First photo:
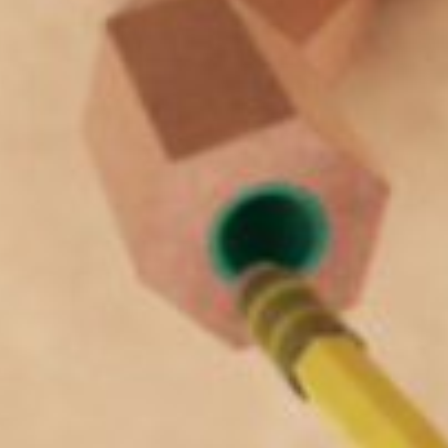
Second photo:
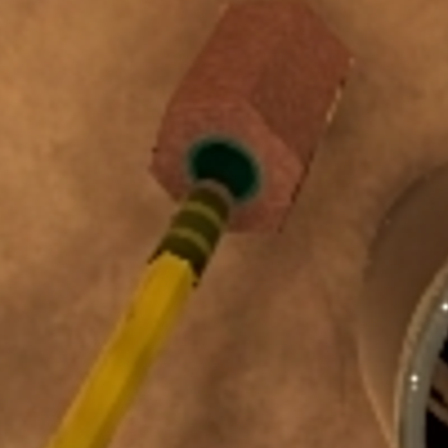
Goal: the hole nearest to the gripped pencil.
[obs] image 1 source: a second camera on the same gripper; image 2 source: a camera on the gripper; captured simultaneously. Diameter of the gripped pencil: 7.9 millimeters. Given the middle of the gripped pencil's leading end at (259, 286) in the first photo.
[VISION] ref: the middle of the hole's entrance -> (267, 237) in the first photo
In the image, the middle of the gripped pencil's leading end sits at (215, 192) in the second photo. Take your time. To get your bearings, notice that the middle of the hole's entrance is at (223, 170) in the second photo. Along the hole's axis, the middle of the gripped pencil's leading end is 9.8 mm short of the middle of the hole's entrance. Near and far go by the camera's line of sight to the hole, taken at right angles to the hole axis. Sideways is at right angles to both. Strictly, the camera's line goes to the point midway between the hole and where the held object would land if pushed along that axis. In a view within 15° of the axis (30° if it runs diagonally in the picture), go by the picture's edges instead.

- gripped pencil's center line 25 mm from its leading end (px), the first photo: (360, 403)
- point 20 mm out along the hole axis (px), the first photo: (317, 332)
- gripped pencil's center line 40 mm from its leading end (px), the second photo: (113, 383)
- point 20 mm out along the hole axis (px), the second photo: (184, 242)
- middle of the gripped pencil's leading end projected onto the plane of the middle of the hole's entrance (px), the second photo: (233, 158)
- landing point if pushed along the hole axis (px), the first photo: (236, 241)

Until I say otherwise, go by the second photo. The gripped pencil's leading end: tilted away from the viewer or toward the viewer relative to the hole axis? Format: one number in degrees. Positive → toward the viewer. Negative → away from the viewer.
8

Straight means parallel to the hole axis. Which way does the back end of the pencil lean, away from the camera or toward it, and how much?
Away from the camera, 8 degrees.

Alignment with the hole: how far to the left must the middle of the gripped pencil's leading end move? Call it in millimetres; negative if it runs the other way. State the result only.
0.4

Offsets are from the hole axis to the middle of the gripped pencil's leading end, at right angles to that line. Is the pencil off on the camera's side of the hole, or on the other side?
the camera's side

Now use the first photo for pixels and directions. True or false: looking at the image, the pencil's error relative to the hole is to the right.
False

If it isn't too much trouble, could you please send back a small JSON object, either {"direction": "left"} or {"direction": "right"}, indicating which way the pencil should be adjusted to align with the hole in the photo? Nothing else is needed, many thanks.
{"direction": "right"}
